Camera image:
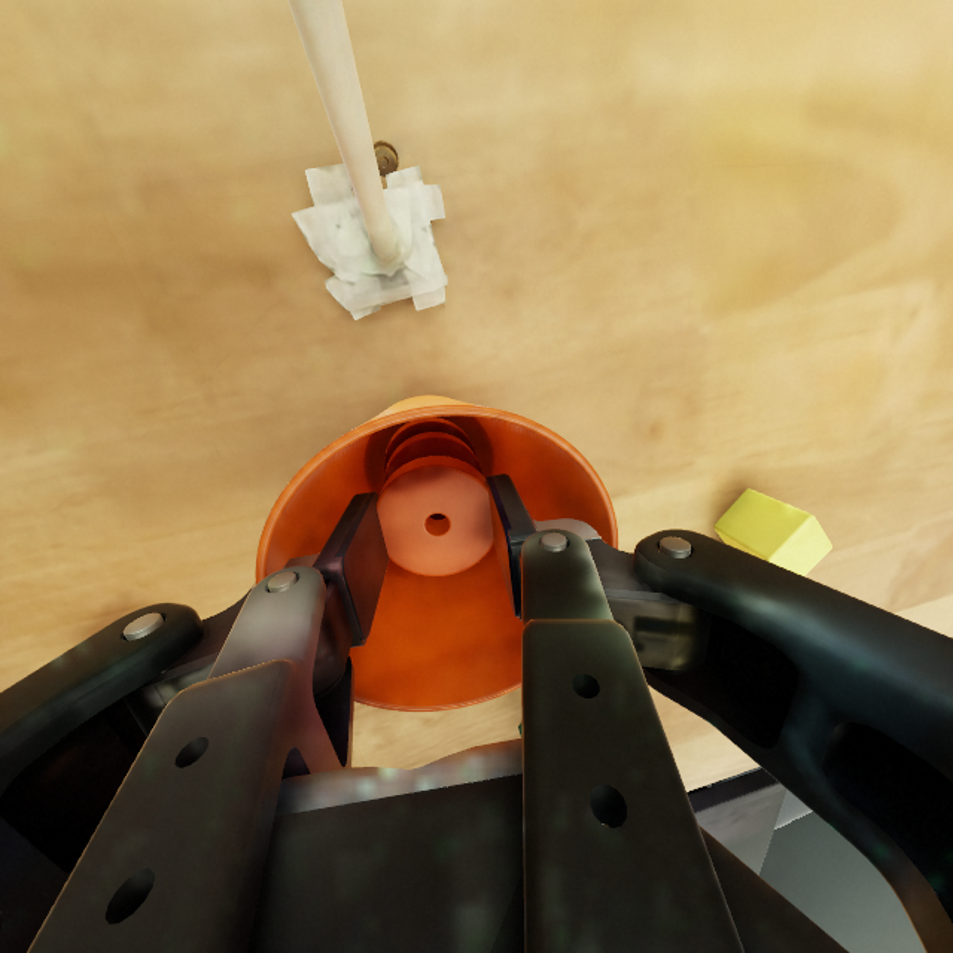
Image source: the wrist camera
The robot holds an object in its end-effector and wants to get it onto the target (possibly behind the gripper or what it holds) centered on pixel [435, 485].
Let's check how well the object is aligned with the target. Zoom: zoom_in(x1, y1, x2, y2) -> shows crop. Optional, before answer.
zoom_in(310, 400, 520, 610)
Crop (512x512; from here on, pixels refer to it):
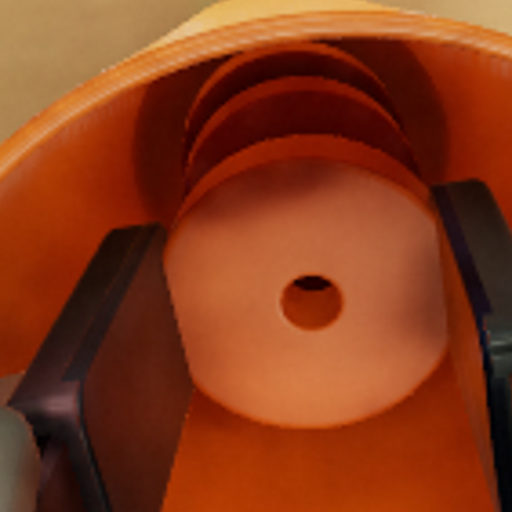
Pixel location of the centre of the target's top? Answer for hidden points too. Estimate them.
(306, 208)
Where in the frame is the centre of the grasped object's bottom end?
(312, 266)
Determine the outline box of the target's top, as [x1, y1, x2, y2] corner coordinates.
[181, 90, 424, 313]
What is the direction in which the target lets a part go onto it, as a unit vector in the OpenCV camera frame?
[-0.18, -0.35, 0.92]
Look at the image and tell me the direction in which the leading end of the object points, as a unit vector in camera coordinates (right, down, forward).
[-0.09, -0.36, 0.93]
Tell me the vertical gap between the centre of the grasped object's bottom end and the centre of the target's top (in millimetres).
20.4
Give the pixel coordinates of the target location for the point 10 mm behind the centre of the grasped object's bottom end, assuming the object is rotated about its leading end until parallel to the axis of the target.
(319, 303)
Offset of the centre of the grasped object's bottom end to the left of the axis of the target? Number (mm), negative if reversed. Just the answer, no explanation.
0.7
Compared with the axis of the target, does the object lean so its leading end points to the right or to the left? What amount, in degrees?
5.6° right
